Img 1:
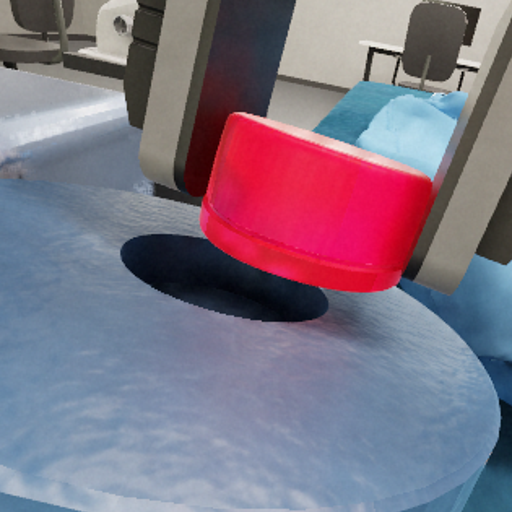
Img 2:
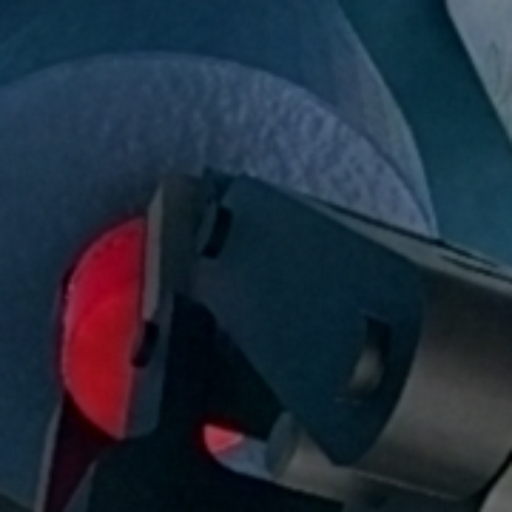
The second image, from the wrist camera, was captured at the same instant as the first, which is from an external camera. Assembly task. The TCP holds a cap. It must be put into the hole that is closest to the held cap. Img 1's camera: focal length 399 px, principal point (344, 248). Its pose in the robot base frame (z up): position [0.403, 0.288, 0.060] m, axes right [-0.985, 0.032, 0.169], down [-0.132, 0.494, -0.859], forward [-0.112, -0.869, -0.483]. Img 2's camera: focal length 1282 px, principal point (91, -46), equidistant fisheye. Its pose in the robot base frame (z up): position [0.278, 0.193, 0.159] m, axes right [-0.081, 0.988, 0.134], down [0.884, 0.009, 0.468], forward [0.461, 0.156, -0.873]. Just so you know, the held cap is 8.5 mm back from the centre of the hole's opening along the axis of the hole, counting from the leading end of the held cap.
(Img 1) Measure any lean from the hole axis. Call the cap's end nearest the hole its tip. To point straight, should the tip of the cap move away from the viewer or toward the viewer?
toward
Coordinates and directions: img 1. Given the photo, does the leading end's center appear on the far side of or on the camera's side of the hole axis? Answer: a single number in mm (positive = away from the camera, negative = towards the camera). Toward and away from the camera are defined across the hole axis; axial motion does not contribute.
-2.3
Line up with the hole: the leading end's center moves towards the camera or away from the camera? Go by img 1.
Away
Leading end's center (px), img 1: (302, 244)
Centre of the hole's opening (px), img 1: (233, 272)
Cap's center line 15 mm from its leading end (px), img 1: (333, 151)
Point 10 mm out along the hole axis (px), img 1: (251, 214)
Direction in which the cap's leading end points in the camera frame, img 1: [-0.32, 0.90, 0.28]
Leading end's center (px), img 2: (174, 307)
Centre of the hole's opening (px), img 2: (157, 326)
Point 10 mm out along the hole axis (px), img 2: (150, 362)
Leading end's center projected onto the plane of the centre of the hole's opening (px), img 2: (179, 278)
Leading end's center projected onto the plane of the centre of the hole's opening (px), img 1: (285, 293)
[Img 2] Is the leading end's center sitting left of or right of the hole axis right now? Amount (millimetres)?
Right, 2.1 mm
